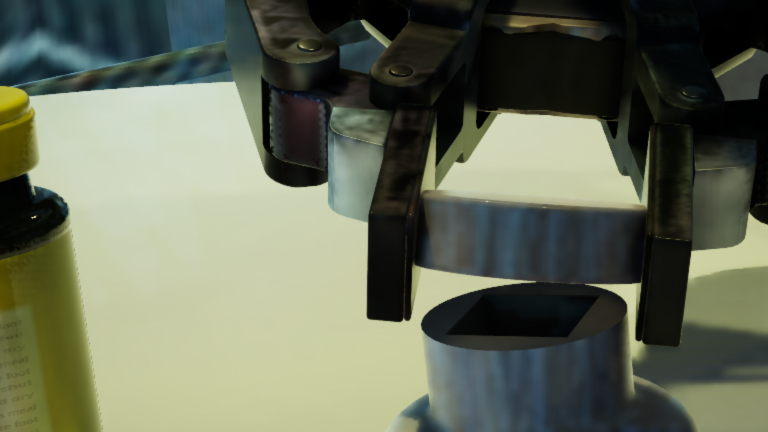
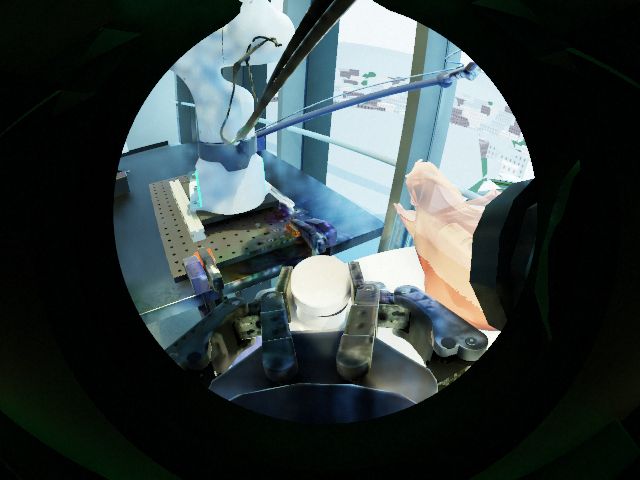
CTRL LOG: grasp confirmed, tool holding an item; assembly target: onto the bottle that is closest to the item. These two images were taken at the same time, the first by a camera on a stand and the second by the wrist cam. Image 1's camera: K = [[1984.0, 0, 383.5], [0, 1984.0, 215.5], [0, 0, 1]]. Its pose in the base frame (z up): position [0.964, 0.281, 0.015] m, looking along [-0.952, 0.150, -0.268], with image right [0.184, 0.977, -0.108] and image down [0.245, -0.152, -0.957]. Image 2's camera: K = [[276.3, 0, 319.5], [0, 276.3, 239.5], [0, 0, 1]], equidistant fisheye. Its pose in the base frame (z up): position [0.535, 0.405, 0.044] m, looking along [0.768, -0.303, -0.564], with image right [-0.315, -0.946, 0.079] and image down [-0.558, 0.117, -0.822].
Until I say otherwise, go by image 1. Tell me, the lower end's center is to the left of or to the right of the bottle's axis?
Right
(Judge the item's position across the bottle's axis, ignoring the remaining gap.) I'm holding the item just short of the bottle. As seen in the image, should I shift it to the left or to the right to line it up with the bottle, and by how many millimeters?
To the left, 1.6 mm
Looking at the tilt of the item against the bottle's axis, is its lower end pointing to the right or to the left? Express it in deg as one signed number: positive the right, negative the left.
-9.4
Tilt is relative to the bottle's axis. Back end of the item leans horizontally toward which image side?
Right
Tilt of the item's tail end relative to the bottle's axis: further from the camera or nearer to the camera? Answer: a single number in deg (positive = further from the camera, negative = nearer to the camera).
13.1
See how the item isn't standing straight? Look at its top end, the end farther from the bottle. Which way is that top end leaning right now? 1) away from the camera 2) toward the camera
1
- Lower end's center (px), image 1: (529, 271)
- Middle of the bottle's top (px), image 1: (523, 314)
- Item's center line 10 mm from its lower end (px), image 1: (533, 212)
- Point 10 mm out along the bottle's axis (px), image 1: (518, 258)
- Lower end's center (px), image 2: (321, 289)
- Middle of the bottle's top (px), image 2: (323, 297)
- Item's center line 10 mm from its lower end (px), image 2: (320, 281)
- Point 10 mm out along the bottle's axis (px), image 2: (324, 287)
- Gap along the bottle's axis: 7.5 mm
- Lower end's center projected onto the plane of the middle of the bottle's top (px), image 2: (320, 297)
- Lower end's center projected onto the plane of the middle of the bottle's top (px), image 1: (533, 314)
